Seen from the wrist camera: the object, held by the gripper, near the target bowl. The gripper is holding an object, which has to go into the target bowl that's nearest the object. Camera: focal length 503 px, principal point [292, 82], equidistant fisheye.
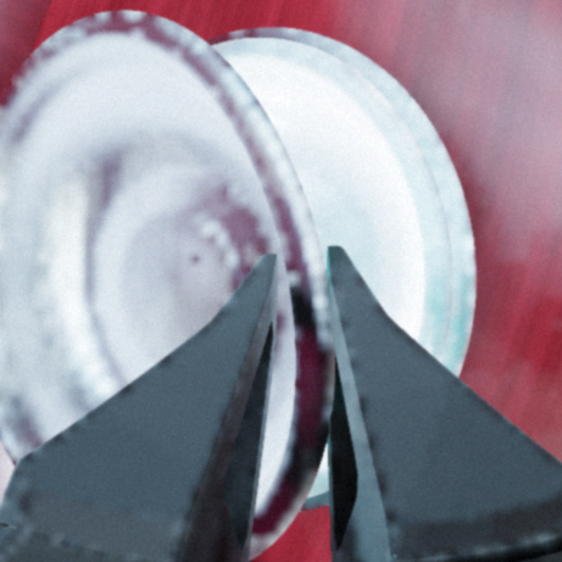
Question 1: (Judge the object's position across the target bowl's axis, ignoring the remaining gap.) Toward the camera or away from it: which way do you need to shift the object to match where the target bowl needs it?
Toward

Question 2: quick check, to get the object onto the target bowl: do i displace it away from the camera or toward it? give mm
toward the camera, 8 mm

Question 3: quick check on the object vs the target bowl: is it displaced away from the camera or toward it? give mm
away from the camera, 8 mm

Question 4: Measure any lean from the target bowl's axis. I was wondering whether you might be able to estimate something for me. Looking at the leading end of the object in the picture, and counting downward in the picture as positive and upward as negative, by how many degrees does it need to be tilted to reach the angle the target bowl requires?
+4°

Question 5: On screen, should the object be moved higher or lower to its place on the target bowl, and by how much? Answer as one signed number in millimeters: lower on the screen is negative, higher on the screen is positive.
+8 mm
